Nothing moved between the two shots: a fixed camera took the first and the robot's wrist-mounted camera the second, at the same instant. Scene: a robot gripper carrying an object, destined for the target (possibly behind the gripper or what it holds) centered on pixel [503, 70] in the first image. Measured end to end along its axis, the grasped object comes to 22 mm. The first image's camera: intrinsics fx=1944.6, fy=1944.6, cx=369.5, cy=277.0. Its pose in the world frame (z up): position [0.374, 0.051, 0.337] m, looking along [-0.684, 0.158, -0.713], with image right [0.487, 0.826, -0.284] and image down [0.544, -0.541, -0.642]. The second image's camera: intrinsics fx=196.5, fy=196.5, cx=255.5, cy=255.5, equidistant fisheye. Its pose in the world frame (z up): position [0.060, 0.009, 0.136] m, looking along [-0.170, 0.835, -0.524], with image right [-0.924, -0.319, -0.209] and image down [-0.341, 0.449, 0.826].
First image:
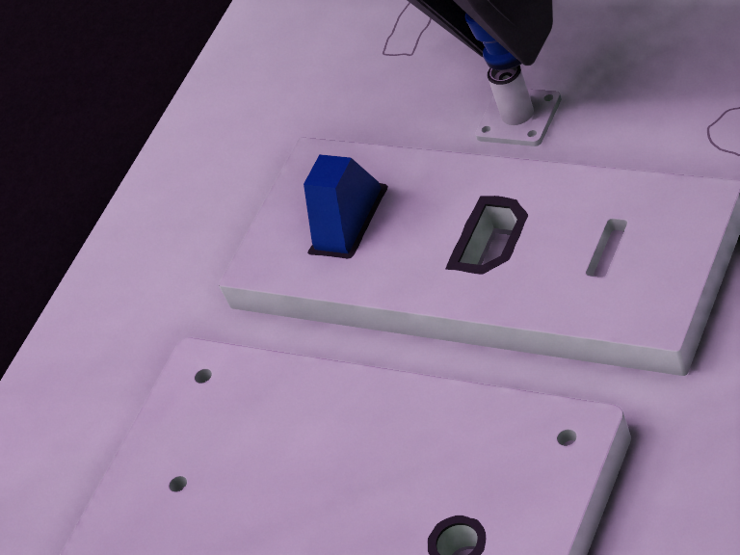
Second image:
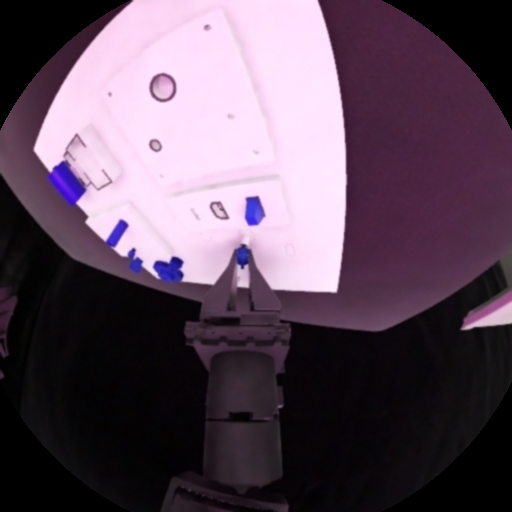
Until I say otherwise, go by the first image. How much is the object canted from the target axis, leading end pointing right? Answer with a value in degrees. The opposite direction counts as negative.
9
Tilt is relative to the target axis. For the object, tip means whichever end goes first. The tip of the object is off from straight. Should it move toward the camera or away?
away
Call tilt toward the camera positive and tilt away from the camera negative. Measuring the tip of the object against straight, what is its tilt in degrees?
+10°
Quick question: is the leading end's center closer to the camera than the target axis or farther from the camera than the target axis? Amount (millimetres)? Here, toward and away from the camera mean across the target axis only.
Farther, 2 mm
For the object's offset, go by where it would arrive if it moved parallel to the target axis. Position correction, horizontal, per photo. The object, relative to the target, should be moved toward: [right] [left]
Left
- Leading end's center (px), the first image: [513, 53]
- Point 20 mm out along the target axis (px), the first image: [483, 9]
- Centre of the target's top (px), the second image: [243, 246]
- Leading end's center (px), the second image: [242, 250]
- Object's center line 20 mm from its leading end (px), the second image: [242, 267]
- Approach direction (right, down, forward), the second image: [0.21, -0.83, 0.52]
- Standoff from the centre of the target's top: 3 mm
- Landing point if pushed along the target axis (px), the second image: [243, 248]
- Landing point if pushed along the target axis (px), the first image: [515, 60]
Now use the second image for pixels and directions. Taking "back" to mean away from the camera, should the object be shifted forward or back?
forward
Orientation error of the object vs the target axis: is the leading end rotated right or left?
Left
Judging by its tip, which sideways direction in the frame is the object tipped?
Left
